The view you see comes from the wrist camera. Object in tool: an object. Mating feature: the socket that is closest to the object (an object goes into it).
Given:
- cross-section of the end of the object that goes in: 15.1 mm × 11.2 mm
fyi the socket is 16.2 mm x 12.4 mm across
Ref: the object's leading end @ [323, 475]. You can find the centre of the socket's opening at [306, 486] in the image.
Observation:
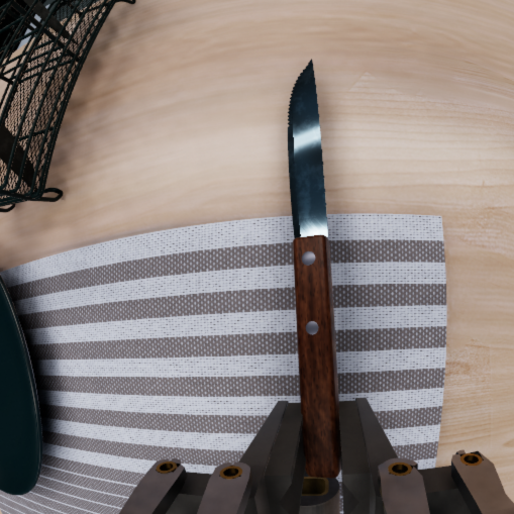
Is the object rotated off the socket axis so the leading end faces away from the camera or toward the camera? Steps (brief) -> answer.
Leading end at [323, 475]
50 mm back along its center line: [317, 359]
If it were straight, that would be at [320, 362]
The difference has a component of 4.0 px away from the camera
At about 0.57 px/mm, that's 4.0 / 0.57 = 7.0 mm
Its rear end leans asin(7.0 / 50) = 8° that way, so its leading end points toward the camera
=> Toward
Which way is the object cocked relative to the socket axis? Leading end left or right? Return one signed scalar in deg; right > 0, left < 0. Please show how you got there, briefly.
Leading end at [323, 475]
50 mm back along its center line: [317, 359]
If it were straight, that would be at [320, 362]
The difference has a component of 1.8 px left
At about 2.58 px/mm, that's 1.8 / 2.58 = 0.7 mm
Its rear end leans asin(0.7 / 50) = 1° that way, so its leading end points right
=> 1
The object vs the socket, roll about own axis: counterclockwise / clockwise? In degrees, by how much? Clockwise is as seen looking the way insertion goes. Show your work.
Across its leading end, its midline runs from [308, 473] to [339, 476]
Matched to the socket, that would run from [308, 475] to [339, 474]
So it's rolled about 14° clockwise
=> Clockwise, 14 degrees
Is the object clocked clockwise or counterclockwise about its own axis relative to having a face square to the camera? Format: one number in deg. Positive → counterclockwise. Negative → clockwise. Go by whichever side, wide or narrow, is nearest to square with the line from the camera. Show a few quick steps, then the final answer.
Across its leading end, its midline runs from [308, 473] to [339, 476]
Square to the camera, that would run from [307, 475] to [339, 474]
So it's rolled about 16° clockwise
=> -16
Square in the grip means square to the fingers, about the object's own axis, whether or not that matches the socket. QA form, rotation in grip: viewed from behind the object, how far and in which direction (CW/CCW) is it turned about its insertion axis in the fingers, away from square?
13° CW
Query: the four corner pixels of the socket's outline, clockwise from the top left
[289, 478], [325, 478], [325, 494], [286, 493]
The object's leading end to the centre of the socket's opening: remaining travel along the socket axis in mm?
5.6 mm
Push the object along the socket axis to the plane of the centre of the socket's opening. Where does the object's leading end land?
[324, 485]
